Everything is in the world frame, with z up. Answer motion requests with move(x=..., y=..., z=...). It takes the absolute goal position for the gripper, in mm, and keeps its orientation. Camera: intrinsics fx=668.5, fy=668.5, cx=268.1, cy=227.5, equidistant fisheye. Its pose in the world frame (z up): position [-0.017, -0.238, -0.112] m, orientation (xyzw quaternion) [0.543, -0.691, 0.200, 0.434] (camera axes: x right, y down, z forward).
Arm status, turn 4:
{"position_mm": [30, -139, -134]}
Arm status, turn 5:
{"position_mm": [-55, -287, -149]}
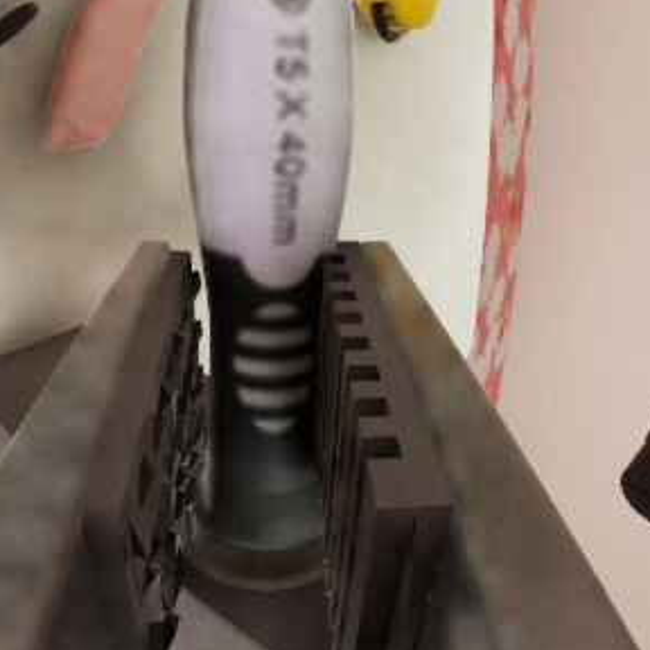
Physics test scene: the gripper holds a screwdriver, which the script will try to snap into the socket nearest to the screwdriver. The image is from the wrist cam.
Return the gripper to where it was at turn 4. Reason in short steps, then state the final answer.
Now at [-55, -287, -149]
Move by [85, 148, 15]
x: -55 + 85 = 30
y: -287 + 148 = -139
z: -149 + 15 = -134
So: move(x=30, y=-139, z=-134)
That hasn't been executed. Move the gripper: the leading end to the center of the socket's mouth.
move(x=-60, y=-289, z=-150)
